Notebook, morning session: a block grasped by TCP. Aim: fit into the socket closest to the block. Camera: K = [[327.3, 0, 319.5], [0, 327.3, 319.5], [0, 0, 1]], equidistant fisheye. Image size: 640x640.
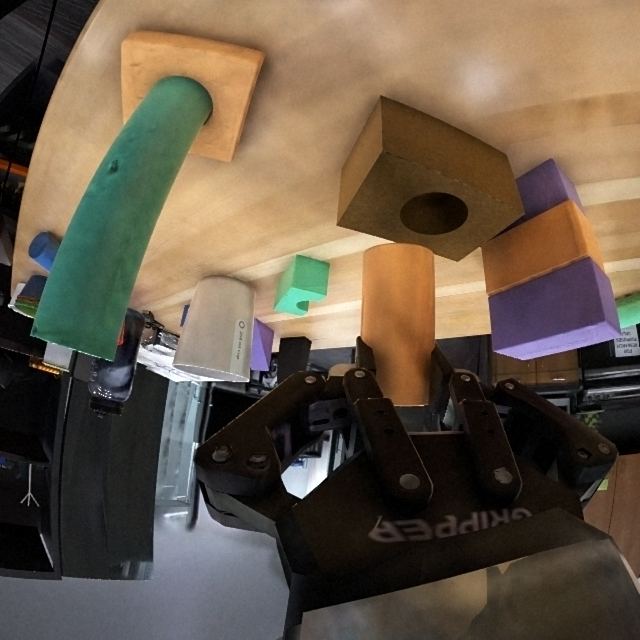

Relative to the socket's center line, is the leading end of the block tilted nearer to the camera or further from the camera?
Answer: nearer
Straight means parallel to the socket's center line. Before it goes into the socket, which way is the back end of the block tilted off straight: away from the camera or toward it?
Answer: The back end is tilted 12° away from the camera.
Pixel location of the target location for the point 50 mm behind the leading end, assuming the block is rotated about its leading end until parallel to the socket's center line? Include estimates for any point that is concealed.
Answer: [397, 347]
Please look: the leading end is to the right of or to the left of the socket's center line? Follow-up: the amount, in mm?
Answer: left, 20.8 mm
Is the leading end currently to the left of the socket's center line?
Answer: yes
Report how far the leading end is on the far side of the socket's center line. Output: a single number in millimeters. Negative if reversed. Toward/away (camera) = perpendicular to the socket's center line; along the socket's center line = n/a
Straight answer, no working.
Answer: 1.2
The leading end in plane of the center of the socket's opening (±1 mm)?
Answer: no
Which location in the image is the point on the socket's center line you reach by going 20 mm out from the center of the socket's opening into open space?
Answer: [436, 245]
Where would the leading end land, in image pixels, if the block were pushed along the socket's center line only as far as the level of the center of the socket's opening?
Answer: [397, 217]
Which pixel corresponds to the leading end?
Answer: [398, 255]
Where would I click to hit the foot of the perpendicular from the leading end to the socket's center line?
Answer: [437, 253]
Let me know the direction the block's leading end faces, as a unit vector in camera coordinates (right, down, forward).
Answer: [0.06, -0.99, 0.13]
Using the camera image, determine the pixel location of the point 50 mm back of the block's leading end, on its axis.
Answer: [396, 350]
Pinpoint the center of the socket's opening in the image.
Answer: [434, 215]
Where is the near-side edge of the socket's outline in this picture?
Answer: [434, 192]
